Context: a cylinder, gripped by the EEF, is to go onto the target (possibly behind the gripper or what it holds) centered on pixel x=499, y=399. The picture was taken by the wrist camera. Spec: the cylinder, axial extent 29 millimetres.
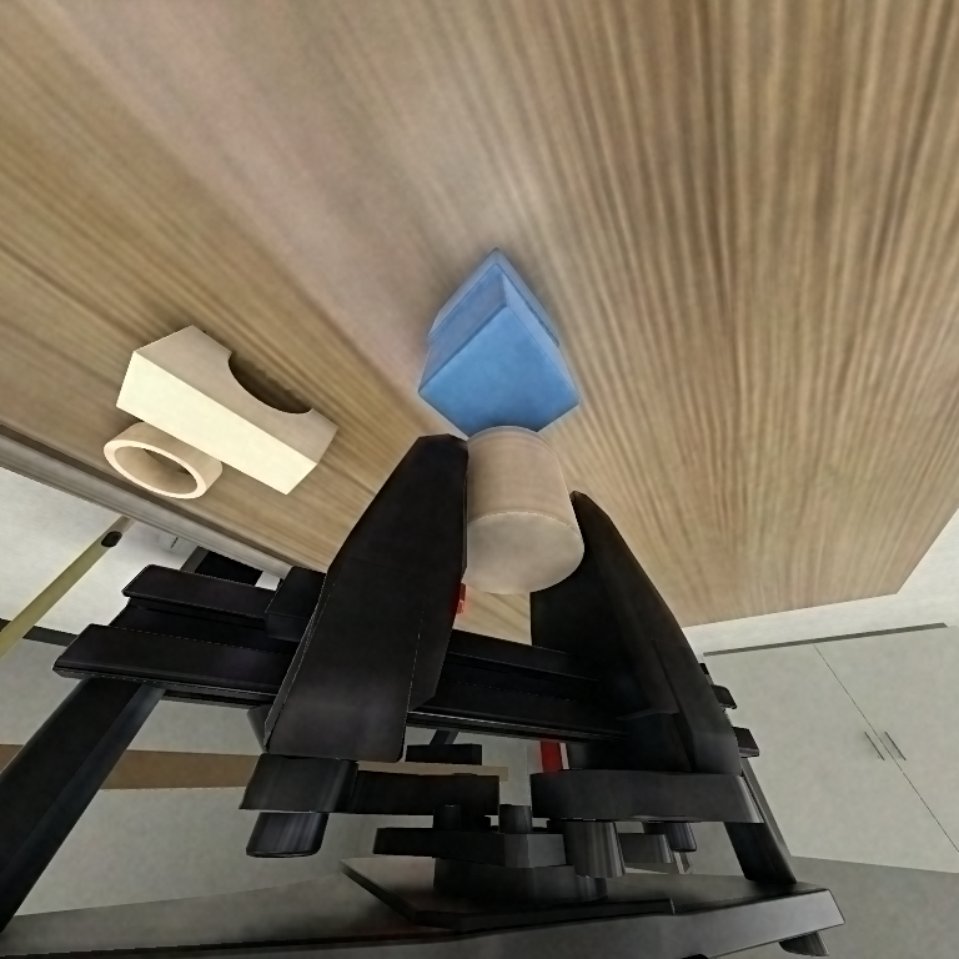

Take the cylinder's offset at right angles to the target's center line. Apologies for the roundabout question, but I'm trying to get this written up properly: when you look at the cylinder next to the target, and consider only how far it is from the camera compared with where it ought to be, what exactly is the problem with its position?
It's too far from the camera
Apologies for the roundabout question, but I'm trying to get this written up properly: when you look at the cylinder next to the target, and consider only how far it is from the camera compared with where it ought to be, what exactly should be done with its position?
Move it closer to the camera
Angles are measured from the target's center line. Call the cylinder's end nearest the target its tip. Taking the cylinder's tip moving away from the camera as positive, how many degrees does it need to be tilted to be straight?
-5°
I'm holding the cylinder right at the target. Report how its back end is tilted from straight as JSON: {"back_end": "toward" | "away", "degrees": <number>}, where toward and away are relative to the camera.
{"back_end": "toward", "degrees": 5}
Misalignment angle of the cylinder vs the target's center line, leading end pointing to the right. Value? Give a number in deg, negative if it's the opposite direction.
-1
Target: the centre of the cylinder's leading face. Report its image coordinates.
[504, 469]
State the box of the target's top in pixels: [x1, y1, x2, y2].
[413, 303, 584, 462]
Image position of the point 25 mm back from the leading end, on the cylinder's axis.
[510, 542]
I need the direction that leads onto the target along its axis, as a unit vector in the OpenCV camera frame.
[0.02, -0.71, 0.70]
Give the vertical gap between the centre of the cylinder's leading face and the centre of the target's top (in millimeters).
4 mm
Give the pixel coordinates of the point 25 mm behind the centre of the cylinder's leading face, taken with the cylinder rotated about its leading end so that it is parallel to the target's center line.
[509, 548]
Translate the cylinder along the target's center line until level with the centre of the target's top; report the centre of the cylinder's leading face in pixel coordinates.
[503, 460]
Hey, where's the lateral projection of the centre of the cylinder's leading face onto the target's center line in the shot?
[500, 408]
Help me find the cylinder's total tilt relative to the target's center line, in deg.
5°
